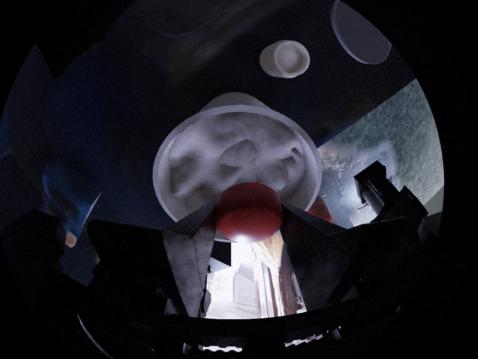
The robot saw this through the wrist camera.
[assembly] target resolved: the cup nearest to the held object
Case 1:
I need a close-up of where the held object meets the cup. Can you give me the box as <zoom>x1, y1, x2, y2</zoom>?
<zoom>100, 40, 380, 320</zoom>
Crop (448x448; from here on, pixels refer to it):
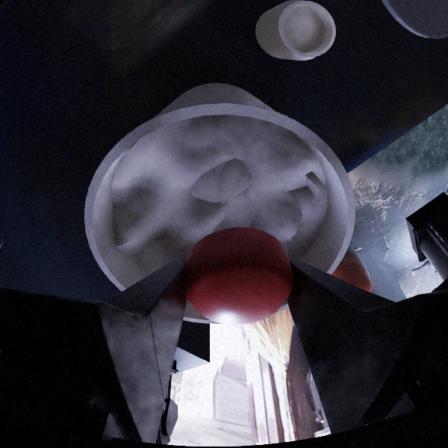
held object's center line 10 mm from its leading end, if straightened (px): (239, 286)
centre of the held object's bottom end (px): (237, 267)
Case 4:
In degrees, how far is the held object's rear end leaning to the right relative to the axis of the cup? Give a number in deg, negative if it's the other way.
-1
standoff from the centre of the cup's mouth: 3.6 mm
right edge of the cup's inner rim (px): (345, 236)
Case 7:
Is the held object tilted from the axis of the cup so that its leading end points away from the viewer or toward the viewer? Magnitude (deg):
toward, 1 deg
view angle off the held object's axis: 47 deg
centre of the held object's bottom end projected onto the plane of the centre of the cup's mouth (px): (236, 261)
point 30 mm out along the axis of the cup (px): (224, 310)
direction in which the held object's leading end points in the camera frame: [-0.03, -0.61, 0.79]
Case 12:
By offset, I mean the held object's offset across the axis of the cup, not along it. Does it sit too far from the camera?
Yes.
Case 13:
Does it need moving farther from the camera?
No.
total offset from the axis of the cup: 9.9 mm
